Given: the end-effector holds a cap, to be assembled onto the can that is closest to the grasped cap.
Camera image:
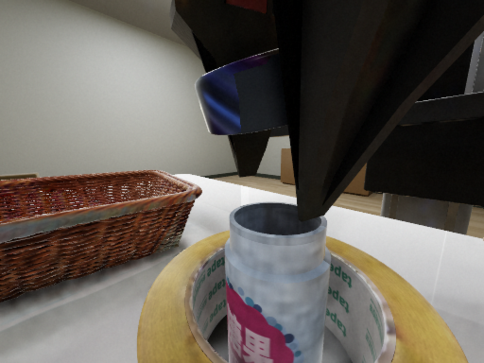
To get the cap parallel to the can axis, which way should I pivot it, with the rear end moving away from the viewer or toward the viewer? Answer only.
away
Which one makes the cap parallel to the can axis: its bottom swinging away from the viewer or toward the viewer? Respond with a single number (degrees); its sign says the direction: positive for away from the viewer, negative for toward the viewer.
-19
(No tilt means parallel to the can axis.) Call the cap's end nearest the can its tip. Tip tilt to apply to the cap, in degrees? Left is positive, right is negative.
+10°
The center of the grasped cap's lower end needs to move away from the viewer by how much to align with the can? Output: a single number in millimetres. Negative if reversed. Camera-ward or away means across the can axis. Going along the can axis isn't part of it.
+1
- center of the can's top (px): x=275, y=215
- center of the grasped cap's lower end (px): x=270, y=114
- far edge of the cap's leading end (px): x=268, y=107
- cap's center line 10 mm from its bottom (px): x=265, y=86
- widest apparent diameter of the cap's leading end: 139 px
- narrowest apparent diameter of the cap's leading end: 22 px
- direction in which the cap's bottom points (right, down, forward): [0.23, 0.87, 0.44]
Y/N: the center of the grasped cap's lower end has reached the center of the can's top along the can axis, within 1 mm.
no
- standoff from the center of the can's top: 41 mm
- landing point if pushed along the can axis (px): x=268, y=215
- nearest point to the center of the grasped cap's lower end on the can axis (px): x=278, y=115
